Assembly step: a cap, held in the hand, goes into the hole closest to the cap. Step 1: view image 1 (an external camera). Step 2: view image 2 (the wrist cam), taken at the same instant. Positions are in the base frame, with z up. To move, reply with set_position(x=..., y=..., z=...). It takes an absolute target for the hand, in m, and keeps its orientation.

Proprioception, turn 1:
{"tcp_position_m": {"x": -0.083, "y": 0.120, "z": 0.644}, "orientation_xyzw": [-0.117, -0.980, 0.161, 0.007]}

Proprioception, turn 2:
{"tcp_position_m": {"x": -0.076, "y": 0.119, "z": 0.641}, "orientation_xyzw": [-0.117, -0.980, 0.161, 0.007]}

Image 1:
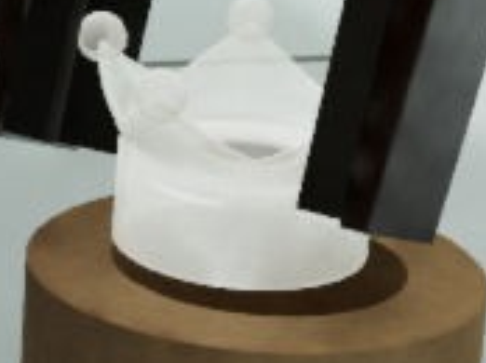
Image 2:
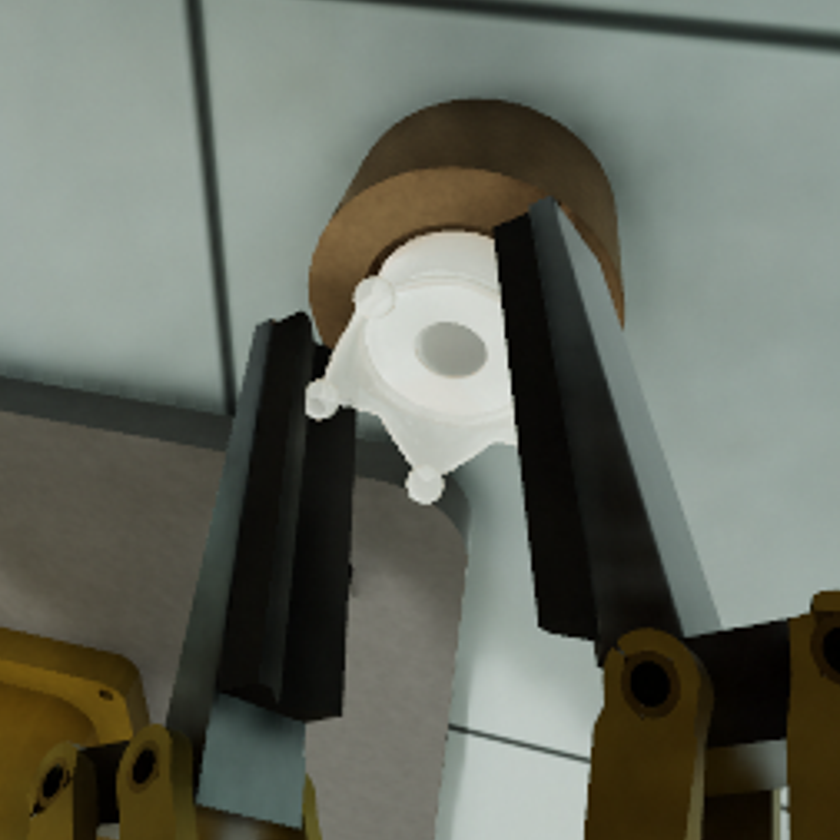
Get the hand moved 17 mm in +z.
set_position(x=-0.076, y=0.119, z=0.658)

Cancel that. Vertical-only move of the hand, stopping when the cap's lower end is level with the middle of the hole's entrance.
set_position(x=-0.076, y=0.119, z=0.638)

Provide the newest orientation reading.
[-0.117, -0.980, 0.161, 0.007]
